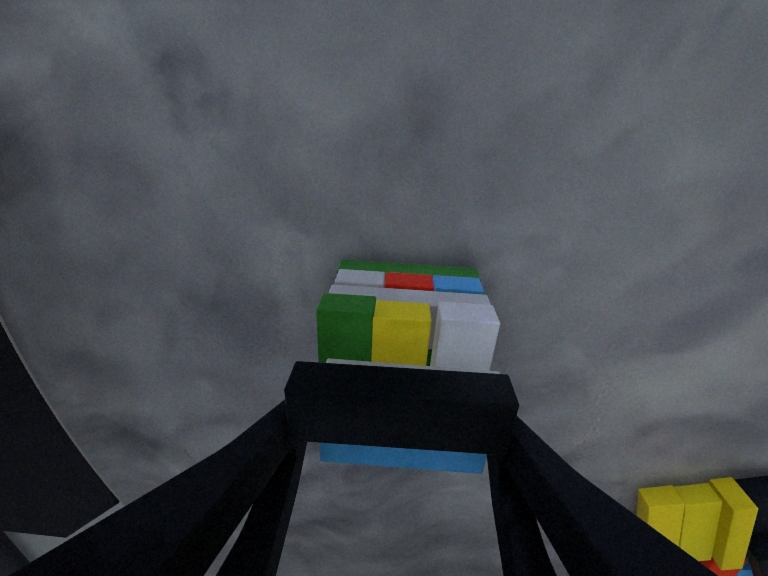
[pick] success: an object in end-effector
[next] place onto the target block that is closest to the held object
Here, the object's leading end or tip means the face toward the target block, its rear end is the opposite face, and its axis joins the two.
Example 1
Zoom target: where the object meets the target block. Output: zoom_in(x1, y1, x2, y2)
zoom_in(250, 220, 560, 530)
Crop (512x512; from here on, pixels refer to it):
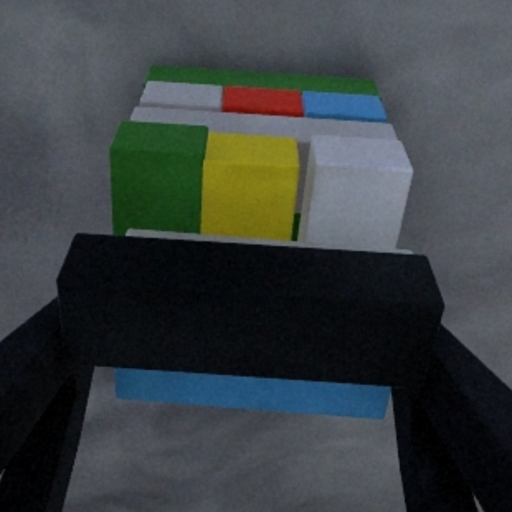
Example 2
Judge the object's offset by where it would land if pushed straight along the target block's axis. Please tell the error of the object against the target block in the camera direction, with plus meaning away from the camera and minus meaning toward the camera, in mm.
+3 mm
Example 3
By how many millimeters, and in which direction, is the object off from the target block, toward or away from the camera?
3 mm away from the camera
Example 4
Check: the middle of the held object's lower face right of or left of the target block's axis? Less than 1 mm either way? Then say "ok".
ok
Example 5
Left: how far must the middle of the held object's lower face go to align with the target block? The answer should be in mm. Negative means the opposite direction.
0
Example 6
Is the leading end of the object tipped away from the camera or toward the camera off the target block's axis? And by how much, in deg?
toward, 0.1 degrees
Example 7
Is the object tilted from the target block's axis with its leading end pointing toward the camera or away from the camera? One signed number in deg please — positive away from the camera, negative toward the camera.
-0.1
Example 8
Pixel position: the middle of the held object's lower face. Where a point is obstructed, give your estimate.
x=246, y=284
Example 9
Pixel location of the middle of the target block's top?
x=248, y=201
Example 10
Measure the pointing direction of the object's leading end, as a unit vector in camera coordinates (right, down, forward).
[0.05, -0.46, 0.89]
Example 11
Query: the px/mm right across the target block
5.8
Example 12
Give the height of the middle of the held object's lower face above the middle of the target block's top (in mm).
17 mm
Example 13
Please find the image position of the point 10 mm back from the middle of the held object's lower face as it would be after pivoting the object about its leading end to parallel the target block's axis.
x=245, y=336
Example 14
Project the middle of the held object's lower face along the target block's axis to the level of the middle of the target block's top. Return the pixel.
x=248, y=215
